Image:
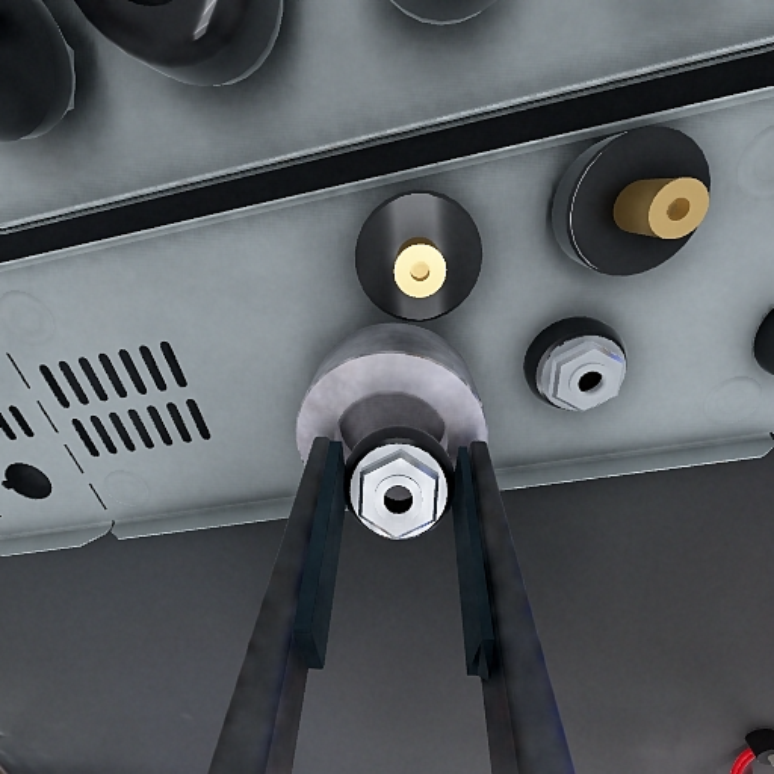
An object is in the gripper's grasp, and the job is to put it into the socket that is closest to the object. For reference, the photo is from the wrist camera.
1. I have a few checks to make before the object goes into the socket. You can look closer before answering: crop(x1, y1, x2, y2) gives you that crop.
crop(250, 310, 510, 570)
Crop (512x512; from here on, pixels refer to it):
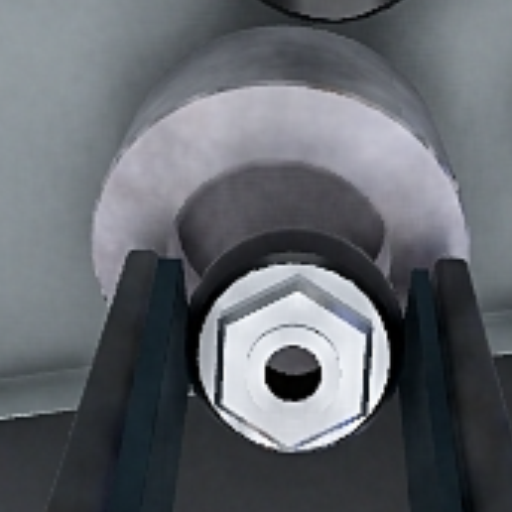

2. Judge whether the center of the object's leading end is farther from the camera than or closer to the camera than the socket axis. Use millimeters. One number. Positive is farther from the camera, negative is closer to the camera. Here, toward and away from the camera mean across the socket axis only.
+6.1

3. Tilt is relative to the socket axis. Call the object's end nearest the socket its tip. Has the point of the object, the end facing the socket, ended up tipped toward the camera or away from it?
Away from it

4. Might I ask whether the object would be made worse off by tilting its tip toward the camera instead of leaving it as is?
No
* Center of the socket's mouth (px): (278, 259)
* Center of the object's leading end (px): (294, 333)
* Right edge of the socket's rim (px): (390, 265)
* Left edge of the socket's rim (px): (167, 254)
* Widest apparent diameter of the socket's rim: 222 px
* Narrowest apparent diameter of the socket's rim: 187 px
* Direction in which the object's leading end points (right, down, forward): [0.04, -0.09, 1.00]
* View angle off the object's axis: 18°
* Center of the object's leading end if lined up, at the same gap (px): (276, 295)
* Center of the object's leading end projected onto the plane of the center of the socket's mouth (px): (295, 295)
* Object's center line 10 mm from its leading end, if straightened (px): (292, 384)
